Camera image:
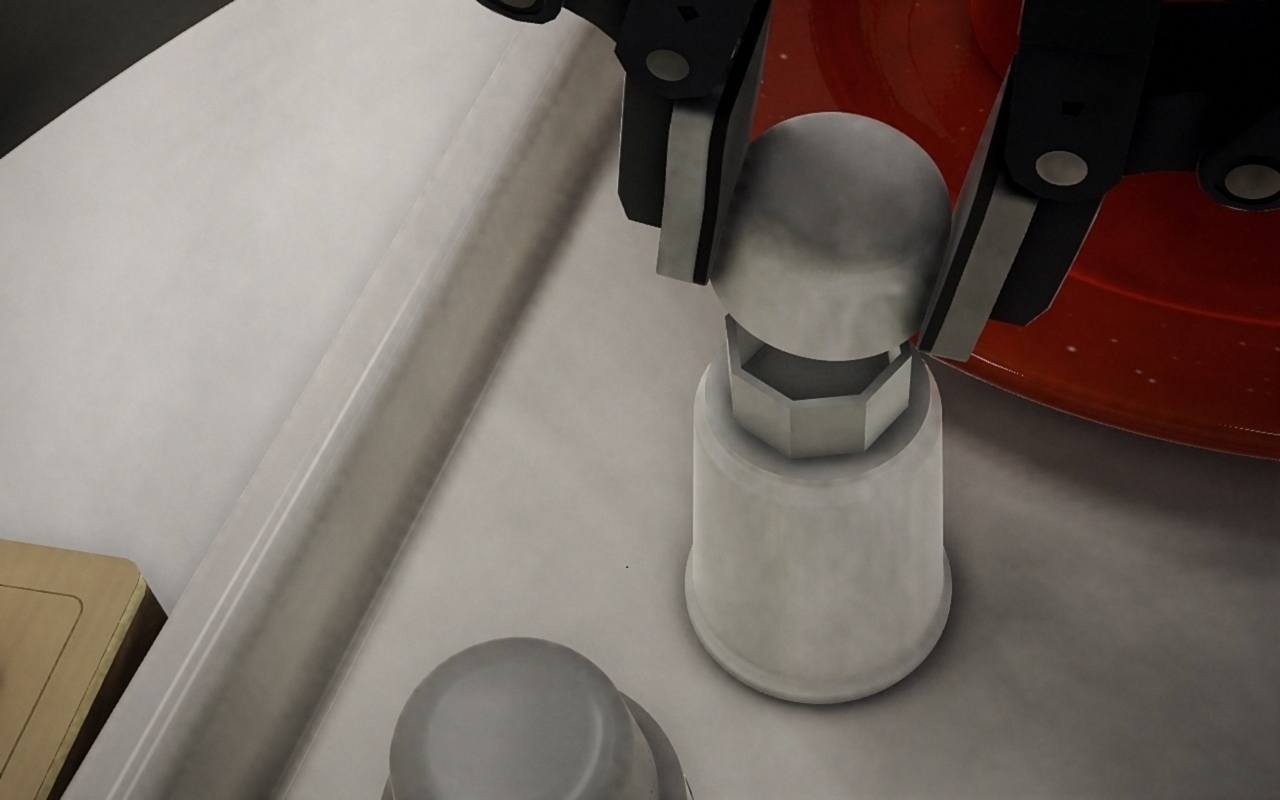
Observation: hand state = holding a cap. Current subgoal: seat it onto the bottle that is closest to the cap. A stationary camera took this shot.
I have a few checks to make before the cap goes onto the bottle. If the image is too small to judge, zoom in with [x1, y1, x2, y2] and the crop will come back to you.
[670, 90, 1080, 500]
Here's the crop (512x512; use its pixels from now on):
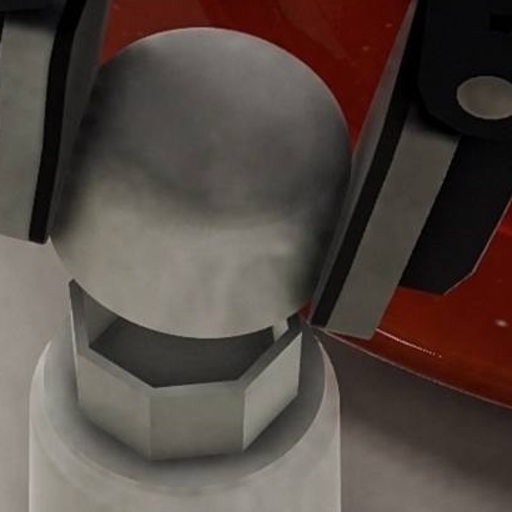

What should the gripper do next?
Tilt the cap's back end 9° left and 6° to the far side, pivoting on its bottom. Move the cap 1.1 mm left and 5.0 mm to the near side. Then push it straight on.

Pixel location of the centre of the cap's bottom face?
(193,212)

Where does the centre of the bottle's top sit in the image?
(183,306)

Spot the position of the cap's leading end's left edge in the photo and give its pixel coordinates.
(44,200)

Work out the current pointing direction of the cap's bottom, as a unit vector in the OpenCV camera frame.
[-0.06, 0.52, 0.85]

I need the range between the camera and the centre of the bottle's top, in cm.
22.5 cm

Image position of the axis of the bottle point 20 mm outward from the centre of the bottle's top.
(182,181)

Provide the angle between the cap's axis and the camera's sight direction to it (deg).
38

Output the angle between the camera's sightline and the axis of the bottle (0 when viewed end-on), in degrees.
40

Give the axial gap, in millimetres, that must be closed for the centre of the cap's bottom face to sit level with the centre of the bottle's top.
9.8 mm

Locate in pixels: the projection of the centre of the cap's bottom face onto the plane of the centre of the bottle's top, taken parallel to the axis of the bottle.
(192,272)
